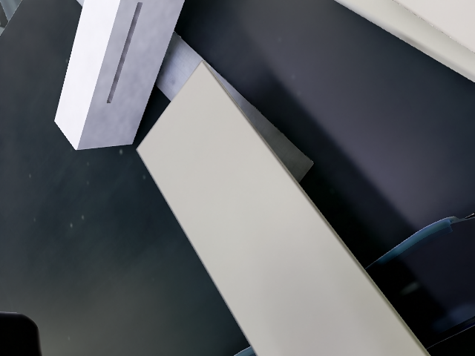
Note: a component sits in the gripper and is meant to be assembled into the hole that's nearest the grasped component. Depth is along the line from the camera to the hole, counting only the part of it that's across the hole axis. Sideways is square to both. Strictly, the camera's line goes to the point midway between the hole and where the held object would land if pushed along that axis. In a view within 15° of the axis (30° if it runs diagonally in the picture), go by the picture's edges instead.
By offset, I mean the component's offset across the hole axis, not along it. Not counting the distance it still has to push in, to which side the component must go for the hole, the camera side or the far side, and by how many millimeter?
To the camera side, 3.4 mm.
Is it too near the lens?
No
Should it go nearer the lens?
Yes
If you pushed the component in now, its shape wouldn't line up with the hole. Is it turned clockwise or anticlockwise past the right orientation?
It's turned clockwise past it.
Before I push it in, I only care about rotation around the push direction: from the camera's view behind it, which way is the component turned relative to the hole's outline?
Clockwise
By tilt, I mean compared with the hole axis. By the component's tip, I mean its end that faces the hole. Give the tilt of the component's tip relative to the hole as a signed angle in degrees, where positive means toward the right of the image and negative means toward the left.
+7°
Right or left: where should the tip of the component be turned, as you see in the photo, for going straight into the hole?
left
